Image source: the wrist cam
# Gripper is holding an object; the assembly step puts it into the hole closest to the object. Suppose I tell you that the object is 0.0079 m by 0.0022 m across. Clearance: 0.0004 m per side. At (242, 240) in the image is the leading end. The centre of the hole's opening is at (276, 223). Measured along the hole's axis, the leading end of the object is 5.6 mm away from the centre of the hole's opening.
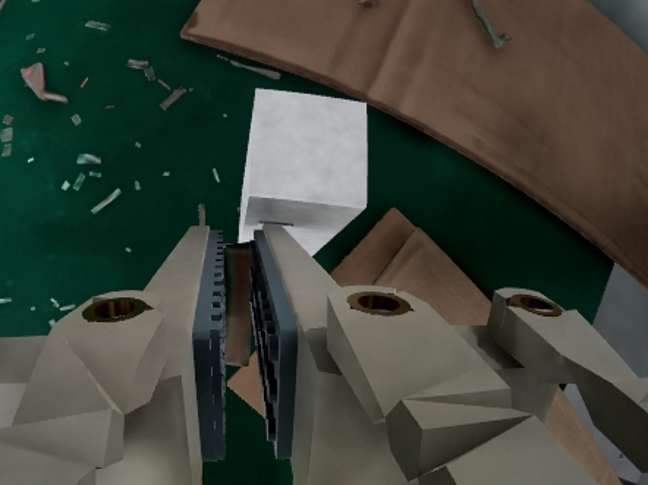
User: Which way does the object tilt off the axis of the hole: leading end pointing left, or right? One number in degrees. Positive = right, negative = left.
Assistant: 0
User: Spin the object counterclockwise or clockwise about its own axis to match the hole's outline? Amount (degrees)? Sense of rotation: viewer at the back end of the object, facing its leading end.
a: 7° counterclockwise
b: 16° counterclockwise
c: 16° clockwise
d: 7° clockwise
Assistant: c
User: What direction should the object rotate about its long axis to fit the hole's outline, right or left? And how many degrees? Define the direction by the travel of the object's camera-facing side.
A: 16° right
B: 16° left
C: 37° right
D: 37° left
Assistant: A
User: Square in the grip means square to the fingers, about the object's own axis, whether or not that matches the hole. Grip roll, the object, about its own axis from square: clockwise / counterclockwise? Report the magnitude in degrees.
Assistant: Counterclockwise, 15°
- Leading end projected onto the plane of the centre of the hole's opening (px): (244, 218)
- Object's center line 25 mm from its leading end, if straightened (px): (234, 345)
